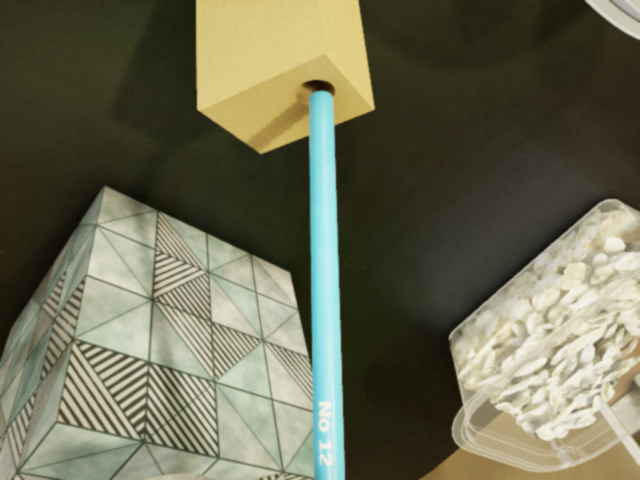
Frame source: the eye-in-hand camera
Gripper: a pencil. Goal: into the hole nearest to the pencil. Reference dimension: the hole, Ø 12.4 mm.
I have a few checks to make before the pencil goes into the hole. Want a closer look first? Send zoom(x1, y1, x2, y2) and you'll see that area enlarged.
zoom(250, 40, 400, 190)
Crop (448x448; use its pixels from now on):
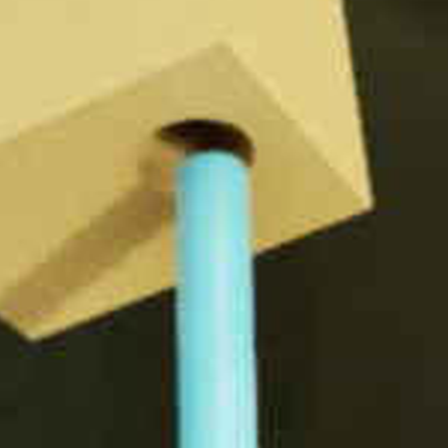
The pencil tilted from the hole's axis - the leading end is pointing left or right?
right
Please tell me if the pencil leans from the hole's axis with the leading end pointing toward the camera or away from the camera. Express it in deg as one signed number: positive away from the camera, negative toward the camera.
-1
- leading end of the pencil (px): [212, 168]
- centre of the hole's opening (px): [193, 158]
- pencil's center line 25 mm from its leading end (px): [216, 391]
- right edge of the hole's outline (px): [254, 151]
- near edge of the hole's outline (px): [188, 119]
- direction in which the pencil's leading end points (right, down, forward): [-0.02, -0.94, 0.34]
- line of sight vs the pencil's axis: 55°
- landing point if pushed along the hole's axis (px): [210, 156]
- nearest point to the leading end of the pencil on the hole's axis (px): [194, 170]
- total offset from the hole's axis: 2 mm
